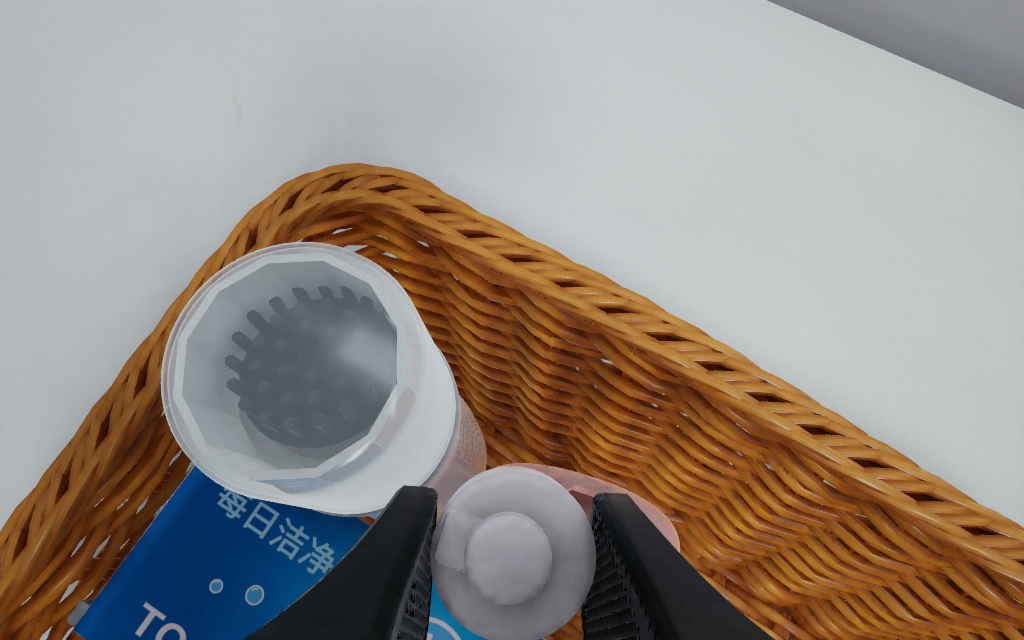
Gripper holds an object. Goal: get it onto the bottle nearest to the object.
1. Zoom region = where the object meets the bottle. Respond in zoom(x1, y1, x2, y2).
zoom(330, 250, 720, 640)
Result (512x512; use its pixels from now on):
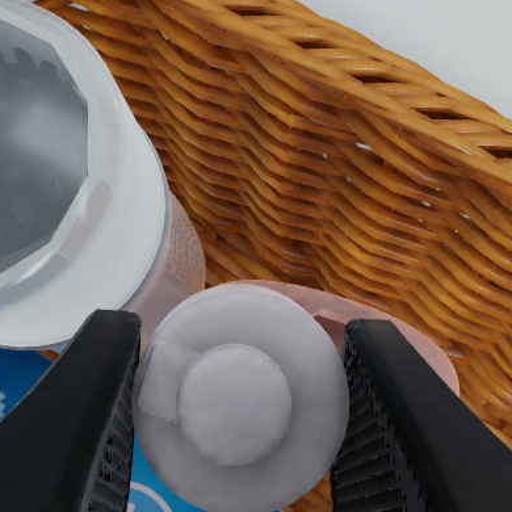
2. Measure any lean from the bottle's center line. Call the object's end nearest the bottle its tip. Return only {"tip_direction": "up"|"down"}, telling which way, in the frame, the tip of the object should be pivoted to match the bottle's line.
{"tip_direction": "down"}
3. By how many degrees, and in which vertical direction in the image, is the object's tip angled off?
9° up
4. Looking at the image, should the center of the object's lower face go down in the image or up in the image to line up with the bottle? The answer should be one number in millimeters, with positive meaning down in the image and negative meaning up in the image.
-1.6
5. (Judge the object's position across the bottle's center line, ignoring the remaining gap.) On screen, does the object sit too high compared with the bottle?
No
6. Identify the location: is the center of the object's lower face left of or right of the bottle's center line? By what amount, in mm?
12.9 mm left
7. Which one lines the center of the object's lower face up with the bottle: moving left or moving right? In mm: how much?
12.9 mm right
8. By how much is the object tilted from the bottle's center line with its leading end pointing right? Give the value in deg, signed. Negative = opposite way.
-3
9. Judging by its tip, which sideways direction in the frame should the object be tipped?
Right
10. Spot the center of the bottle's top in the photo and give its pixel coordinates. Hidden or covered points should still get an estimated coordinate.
[329, 370]
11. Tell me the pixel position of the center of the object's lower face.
[237, 382]
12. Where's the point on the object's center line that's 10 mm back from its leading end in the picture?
[240, 396]
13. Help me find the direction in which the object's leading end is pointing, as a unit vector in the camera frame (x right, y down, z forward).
[-0.03, 0.14, 0.99]
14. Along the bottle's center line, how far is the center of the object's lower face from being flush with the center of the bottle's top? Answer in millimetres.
Hard to tell from nearly end-on: probably 6 to 21 mm. A side view would help.
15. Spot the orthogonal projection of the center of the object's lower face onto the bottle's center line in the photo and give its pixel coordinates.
[337, 369]
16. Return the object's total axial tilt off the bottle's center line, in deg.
9
